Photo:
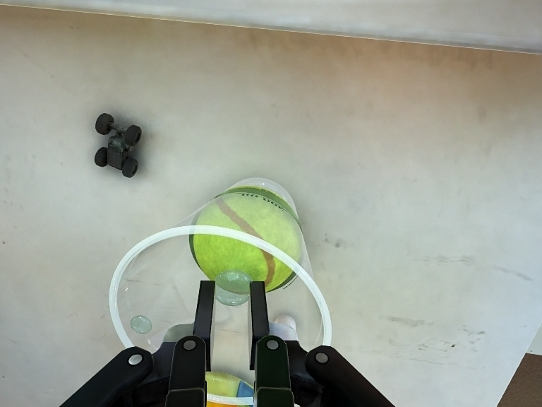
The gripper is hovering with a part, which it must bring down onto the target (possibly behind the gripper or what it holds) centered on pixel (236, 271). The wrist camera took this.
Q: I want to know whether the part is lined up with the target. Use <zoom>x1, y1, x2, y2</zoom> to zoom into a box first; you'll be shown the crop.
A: <zoom>170, 220, 270, 320</zoom>
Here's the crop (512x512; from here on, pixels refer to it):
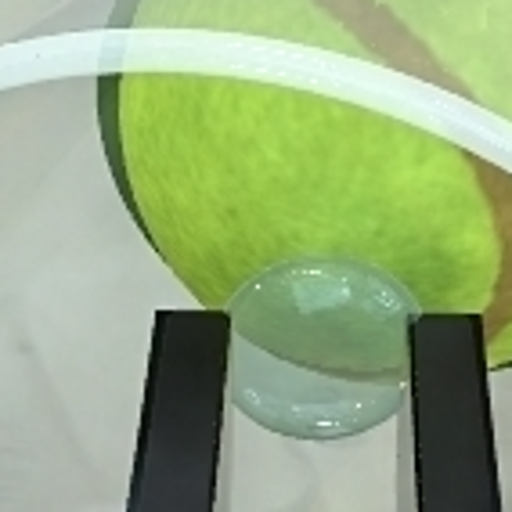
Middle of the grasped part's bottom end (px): x=322, y=329
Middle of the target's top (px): x=341, y=263
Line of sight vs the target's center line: 38 degrees
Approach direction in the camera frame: [0.13, -0.42, 0.90]
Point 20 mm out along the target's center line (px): x=294, y=391
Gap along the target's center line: 8 mm
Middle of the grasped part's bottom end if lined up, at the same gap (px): x=323, y=311
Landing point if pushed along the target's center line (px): x=339, y=280
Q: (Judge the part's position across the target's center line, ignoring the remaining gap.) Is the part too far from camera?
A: Yes
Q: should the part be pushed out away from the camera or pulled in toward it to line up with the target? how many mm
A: pulled in toward the camera, 2 mm
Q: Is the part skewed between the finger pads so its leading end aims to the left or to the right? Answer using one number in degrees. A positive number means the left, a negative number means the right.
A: 0
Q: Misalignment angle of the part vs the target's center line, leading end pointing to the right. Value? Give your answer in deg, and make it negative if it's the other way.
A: -12
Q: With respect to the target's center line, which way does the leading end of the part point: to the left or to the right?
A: Left
